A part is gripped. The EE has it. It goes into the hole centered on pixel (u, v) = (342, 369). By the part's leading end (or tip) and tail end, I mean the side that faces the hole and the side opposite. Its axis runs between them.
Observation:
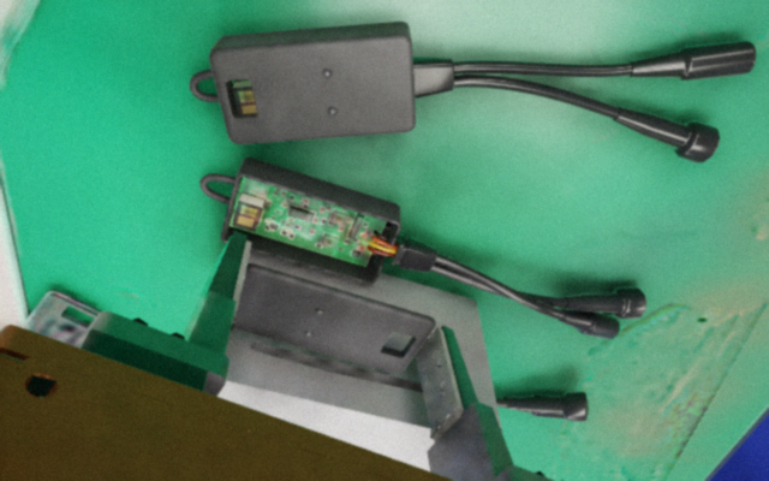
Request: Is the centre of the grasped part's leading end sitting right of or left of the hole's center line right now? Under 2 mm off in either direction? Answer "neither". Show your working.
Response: Leading end at (314, 350), hole at (342, 369)
Gap along the axis ≈ 2.6 mm
Pushed straight in, it lands at (312, 355)
Its miss has a component of 32.9 px left
Scale that way ≈ 2.72 px/mm
Offset = 32.9 / 2.72 = 12.1 mm
=> left
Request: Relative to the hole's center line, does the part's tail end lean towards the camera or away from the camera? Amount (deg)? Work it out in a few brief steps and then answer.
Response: If it were straight, the part would be seen about 45° from end-on
It's seen about 36° from end-on
Its tail end leans 45 - 36 = 9° towards the camera, so its leading end points away from the camera
=> towards, 9°
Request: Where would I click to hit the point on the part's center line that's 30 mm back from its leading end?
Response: (339, 302)
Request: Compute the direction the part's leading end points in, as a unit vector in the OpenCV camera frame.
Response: [-0.35, 0.66, 0.67]
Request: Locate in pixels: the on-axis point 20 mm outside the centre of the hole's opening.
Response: (360, 332)
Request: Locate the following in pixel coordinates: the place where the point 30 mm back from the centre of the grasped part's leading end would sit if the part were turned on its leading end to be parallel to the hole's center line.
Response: (340, 292)
